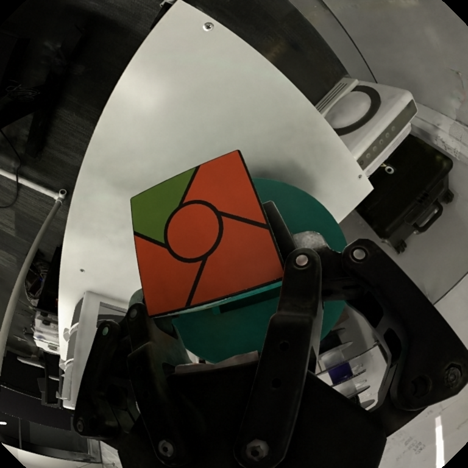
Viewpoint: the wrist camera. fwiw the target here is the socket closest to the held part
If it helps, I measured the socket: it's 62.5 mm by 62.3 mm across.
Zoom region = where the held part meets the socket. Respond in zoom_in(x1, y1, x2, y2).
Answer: zoom_in(130, 160, 370, 400)
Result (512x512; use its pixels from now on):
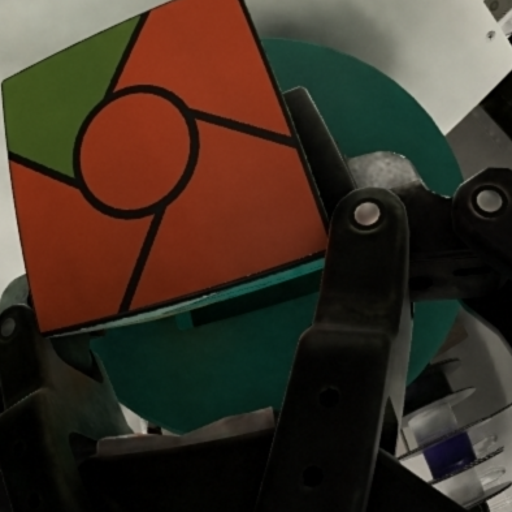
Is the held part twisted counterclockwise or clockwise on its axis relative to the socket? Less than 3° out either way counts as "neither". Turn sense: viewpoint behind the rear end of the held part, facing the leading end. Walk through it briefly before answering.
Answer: Across its leading end, its midline runs from (127, 231) to (303, 169)
Matched to the socket, that would run from (127, 231) to (304, 170)
So it's rolled about 0°
Final answer: neither
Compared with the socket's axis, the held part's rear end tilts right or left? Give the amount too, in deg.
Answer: 9° left
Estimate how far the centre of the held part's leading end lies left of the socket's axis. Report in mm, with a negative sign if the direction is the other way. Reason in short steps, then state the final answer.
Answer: Leading end at (212, 202), socket at (251, 210)
Gap along the axis ≈ 10.7 mm
Pushed straight in, it lands at (217, 214)
Its miss has a component of 34.4 px left
Scale that way ≈ 3.14 px/mm
Offset = 34.4 / 3.14 = 11.0 mm
Final answer: 11.0
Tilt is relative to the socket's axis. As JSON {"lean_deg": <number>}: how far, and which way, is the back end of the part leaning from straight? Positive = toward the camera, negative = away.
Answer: {"lean_deg": 10}
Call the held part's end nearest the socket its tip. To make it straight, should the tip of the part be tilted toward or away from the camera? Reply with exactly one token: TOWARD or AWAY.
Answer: TOWARD
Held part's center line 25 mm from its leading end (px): (186, 185)
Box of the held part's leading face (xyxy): [108, 85, 336, 320]
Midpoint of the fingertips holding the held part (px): (183, 152)
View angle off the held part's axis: 18°
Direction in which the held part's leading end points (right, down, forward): [0.23, 0.26, 0.94]
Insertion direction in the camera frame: [0.12, 0.46, 0.88]
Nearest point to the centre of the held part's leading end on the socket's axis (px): (249, 197)
